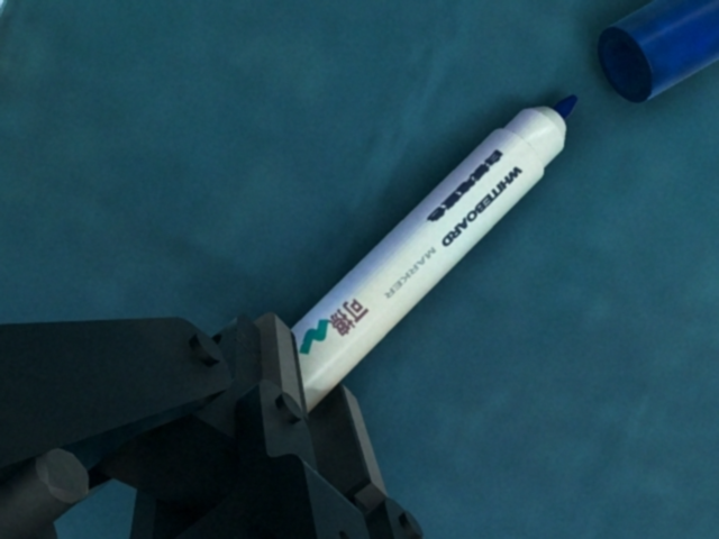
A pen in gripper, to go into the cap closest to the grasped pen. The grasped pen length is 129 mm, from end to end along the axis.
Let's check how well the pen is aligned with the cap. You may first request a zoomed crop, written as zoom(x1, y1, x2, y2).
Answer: zoom(430, 0, 670, 240)
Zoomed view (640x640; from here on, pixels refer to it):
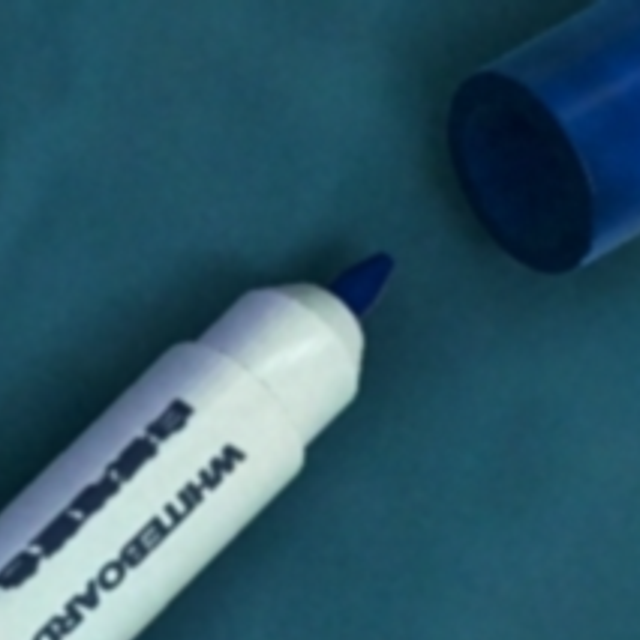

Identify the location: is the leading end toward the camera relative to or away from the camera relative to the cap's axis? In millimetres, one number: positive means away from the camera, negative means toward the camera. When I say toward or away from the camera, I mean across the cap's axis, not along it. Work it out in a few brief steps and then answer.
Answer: Leading end at x=385, y=260, cap at x=515, y=176
Gap along the axis ≈ 11.4 mm
Pushed straight in, it lands at x=493, y=199
Its miss has a component of 30.1 px away from the camera
Scale that way ≈ 6.09 px/mm
Offset = 30.1 / 6.09 = 4.9 mm
So: 4.9

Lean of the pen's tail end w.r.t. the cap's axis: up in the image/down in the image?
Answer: down

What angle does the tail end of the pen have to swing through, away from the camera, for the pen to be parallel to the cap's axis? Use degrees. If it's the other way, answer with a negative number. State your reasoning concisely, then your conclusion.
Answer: If it were straight, the pen would be seen about 65° from end-on
It's seen about 59° from end-on
Its tail end leans 65 - 59 = 6° toward the camera, so its leading end points away from the camera
So: 6

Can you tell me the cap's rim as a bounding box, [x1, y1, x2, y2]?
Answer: [464, 102, 569, 248]

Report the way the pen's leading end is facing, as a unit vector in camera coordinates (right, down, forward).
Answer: [0.71, -0.69, 0.15]
